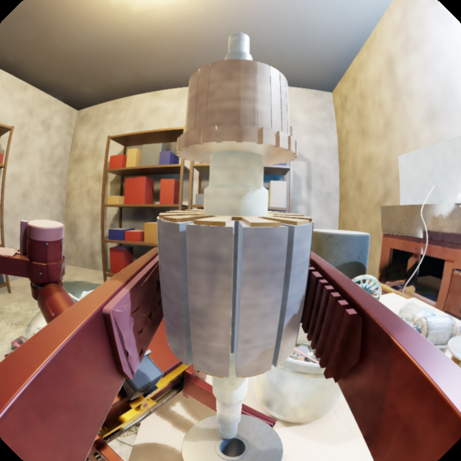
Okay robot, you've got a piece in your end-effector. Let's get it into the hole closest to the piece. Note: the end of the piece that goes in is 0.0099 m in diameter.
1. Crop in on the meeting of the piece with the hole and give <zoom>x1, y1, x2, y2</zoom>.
<zoom>180, 361, 280, 461</zoom>
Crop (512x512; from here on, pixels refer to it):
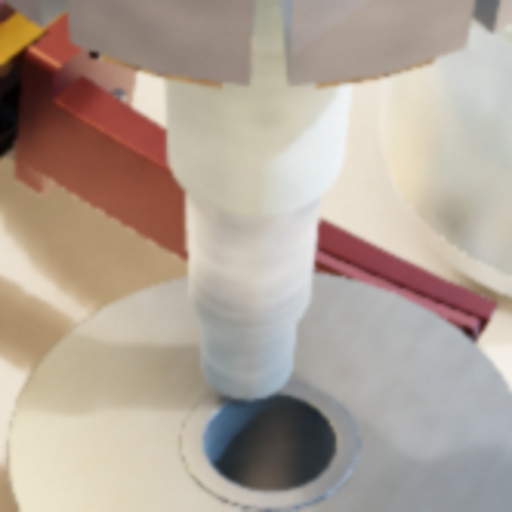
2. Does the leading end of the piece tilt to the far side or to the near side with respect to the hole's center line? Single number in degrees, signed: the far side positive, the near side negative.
+4.8
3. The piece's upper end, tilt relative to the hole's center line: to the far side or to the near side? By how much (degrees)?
4.8 degrees to the near side
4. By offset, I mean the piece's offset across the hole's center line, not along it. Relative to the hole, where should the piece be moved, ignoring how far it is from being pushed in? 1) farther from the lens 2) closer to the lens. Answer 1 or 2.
2
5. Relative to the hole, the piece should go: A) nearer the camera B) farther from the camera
A
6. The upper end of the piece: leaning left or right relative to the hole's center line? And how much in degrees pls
0.3 degrees left
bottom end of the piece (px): (246, 368)
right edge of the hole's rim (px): (335, 443)
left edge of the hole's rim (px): (204, 436)
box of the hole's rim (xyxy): [204, 394, 335, 490]
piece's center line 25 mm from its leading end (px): (250, 264)
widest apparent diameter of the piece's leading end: 90 px
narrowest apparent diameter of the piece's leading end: 68 px
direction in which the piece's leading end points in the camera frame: [-0.02, 0.99, 0.15]
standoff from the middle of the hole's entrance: 1.5 mm
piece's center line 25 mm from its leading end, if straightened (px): (253, 249)
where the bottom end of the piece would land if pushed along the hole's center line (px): (246, 374)
